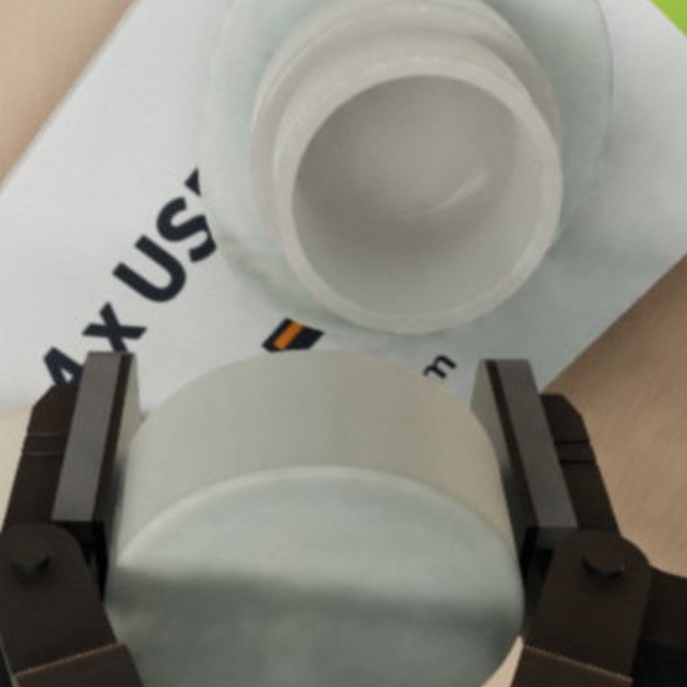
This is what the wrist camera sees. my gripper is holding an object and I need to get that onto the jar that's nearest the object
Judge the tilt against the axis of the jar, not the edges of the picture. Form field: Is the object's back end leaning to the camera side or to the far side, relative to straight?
The back end leans 10° to the far side.
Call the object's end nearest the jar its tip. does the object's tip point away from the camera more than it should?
no
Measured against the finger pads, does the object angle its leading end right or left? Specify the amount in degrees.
0°
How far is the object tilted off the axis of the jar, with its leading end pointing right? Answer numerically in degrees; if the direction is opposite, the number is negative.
+1
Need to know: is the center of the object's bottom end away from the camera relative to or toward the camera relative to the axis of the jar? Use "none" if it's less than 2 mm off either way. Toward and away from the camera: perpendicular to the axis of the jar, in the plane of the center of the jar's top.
away
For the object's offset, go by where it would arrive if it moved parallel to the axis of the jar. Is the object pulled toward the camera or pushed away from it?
pushed
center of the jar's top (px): [418, 203]
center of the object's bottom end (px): [309, 500]
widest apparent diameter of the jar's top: 294 px
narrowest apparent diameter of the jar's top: 274 px
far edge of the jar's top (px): [431, 334]
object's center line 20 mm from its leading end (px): [313, 608]
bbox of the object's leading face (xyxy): [119, 348, 499, 624]
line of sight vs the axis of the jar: 21°
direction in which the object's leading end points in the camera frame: [-0.02, -0.67, 0.74]
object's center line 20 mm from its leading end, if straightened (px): [313, 587]
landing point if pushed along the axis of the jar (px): [305, 384]
